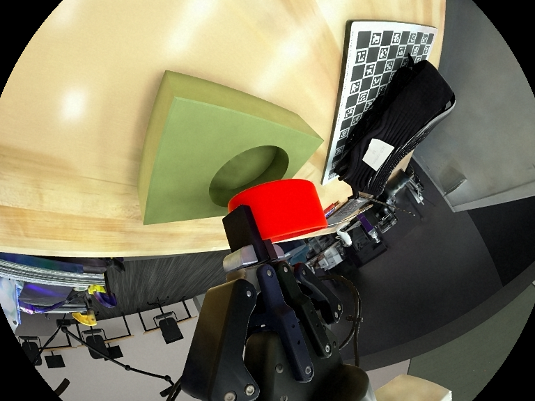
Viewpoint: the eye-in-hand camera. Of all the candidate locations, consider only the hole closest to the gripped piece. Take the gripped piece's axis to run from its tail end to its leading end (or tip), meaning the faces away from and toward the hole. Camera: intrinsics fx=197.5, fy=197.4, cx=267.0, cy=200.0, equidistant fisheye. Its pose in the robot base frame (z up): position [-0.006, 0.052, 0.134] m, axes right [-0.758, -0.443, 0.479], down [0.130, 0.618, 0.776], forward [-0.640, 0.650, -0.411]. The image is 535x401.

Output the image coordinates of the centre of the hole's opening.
(251, 180)
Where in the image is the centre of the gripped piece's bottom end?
(271, 195)
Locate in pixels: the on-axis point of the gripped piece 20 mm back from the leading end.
(276, 219)
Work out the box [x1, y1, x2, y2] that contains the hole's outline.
[208, 145, 288, 207]
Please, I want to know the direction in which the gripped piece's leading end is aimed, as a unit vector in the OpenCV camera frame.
[-0.22, -0.94, 0.25]
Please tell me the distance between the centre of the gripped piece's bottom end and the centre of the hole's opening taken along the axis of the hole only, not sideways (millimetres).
20
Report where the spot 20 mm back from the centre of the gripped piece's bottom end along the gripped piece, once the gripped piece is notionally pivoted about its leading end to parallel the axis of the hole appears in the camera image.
(284, 215)
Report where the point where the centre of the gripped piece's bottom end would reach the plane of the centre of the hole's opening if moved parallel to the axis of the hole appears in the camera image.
(259, 177)
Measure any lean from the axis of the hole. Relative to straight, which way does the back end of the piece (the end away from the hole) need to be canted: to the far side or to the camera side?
Camera side
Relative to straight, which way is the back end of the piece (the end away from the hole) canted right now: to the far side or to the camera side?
Far side
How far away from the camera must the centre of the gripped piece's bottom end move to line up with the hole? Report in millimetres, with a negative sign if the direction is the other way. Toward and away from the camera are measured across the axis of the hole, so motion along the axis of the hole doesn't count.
-4
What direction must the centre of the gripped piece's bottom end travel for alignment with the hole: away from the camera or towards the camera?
towards
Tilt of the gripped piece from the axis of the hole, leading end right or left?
right
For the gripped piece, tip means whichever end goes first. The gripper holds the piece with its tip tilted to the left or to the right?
The tip is tilted to the right.
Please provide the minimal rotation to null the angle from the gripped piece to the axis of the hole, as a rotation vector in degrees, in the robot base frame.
[19, -7, 0]
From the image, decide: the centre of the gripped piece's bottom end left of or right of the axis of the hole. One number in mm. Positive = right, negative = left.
7
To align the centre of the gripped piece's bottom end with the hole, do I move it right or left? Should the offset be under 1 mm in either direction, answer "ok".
left
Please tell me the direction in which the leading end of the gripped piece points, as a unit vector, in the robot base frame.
[-0.12, -0.32, -0.94]
